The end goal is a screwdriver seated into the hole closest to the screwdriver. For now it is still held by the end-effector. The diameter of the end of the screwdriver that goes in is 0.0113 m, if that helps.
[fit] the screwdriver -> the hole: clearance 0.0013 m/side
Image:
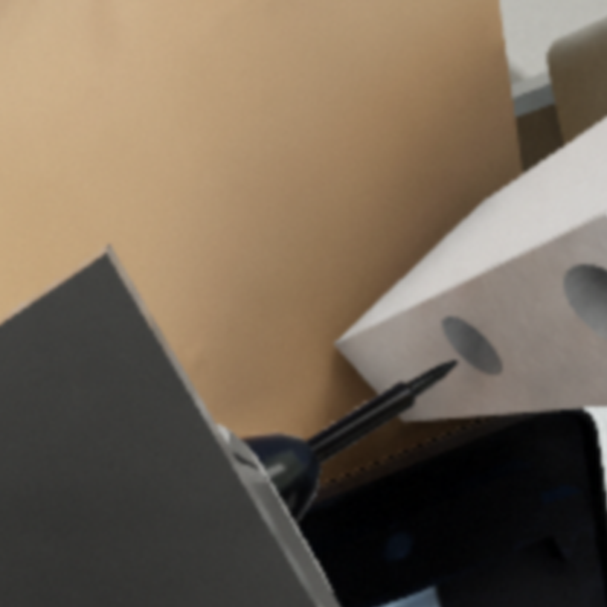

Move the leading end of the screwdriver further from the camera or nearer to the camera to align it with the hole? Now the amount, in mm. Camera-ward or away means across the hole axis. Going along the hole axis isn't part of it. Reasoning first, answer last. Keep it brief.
Leading end at (456, 361), hole at (471, 346)
Gap along the axis ≈ 4.4 mm
Pushed straight in, it lands at (476, 343)
Its miss has a component of 5.4 px nearer to the camera
Scale that way ≈ 2.25 px/mm
Offset = 5.4 / 2.25 = 2.4 mm
Answer: further, 2.4 mm
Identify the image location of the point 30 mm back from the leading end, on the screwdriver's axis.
(306, 456)
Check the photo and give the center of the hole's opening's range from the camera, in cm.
15.7 cm
